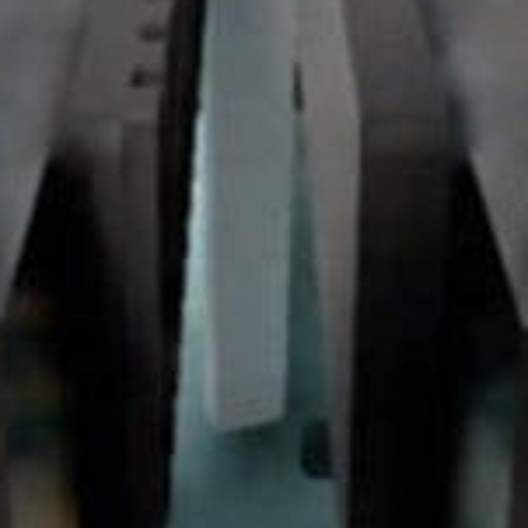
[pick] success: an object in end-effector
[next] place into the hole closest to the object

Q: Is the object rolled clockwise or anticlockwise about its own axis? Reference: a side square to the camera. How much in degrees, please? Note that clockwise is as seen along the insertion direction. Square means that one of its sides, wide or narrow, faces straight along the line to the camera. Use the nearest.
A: Anticlockwise, 17.6°
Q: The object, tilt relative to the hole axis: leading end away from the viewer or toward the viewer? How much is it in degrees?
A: Away, 1.3°
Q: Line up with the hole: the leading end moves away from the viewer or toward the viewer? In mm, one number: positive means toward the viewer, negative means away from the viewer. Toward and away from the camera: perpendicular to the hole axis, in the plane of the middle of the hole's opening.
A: +0.4
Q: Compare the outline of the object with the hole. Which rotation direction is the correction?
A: Clockwise
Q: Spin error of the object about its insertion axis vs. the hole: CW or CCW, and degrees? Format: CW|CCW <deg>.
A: CCW 17.3
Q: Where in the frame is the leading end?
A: (245, 415)
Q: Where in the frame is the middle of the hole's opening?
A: (356, 449)
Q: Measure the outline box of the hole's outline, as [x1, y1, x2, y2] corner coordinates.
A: [298, 419, 417, 481]
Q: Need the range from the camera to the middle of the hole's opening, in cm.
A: 15.0 cm
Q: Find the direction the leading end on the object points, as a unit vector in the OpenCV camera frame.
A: [0.00, 0.84, 0.54]
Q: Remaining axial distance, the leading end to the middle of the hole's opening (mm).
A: 3.3 mm
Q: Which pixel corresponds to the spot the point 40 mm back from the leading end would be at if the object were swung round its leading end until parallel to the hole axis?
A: (251, 68)
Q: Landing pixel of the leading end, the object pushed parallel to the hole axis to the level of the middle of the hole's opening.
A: (244, 439)
